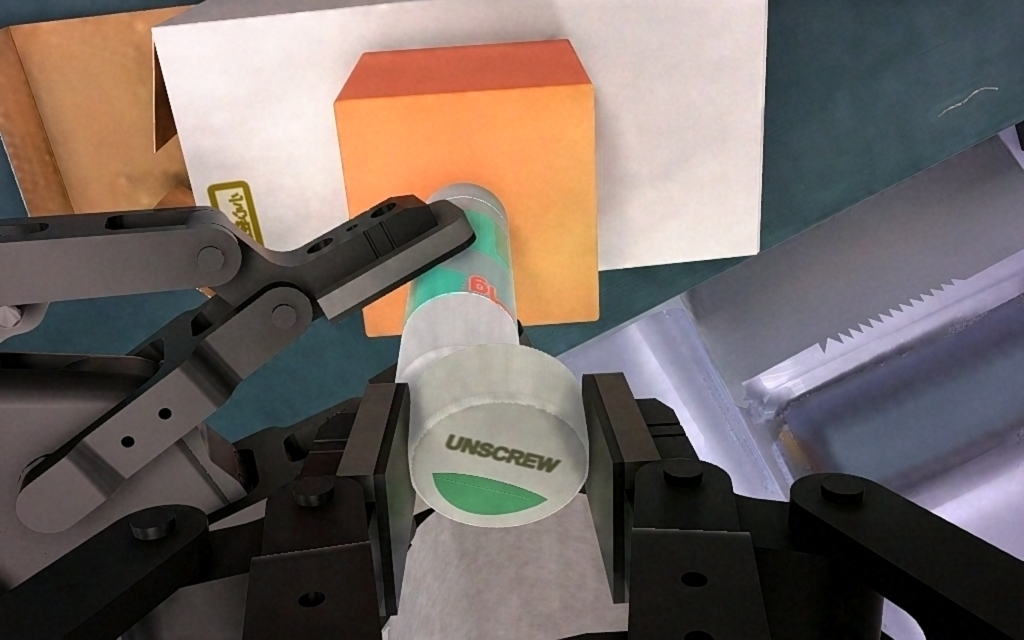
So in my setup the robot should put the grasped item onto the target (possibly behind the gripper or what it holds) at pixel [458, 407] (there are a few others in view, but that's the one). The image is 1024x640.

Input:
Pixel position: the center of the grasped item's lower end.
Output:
(497, 411)
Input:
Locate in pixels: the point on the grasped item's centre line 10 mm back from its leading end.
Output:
(498, 451)
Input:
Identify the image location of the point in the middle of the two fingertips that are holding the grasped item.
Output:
(498, 445)
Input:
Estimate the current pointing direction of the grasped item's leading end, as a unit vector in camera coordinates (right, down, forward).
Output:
[-0.04, -0.60, 0.80]
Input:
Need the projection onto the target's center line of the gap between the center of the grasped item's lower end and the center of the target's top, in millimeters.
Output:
5.0 mm
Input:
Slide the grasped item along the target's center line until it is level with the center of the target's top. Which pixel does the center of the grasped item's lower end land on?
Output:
(496, 397)
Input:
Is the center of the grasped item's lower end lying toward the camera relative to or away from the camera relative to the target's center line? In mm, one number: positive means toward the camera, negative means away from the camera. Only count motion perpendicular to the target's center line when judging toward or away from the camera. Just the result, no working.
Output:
+2.2
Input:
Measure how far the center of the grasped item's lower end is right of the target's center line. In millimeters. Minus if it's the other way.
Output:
+7.0
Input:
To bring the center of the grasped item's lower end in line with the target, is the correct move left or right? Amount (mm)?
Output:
Left, 7.0 mm
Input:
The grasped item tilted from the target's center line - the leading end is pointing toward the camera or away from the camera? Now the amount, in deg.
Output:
Toward, 10°
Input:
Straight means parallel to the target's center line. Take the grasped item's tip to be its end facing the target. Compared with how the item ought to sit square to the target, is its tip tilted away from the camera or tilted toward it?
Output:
Toward it
